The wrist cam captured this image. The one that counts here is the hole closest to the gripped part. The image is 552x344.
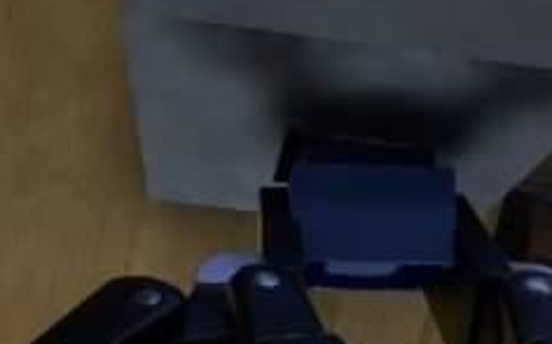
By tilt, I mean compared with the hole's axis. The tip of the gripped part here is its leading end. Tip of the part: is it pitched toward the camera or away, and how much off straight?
Toward, 4.1°

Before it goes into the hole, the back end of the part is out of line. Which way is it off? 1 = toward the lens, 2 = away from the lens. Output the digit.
2

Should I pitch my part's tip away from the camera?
Yes.

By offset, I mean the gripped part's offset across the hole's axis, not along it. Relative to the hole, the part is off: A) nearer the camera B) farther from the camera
A

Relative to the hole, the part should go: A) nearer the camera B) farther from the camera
B

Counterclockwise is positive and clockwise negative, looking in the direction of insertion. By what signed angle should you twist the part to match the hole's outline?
-3.0°

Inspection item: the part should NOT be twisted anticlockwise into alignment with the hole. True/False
True

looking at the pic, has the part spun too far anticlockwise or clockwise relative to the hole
anticlockwise

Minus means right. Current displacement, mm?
-2.9 mm

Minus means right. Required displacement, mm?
2.9 mm

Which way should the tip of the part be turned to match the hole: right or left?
Right
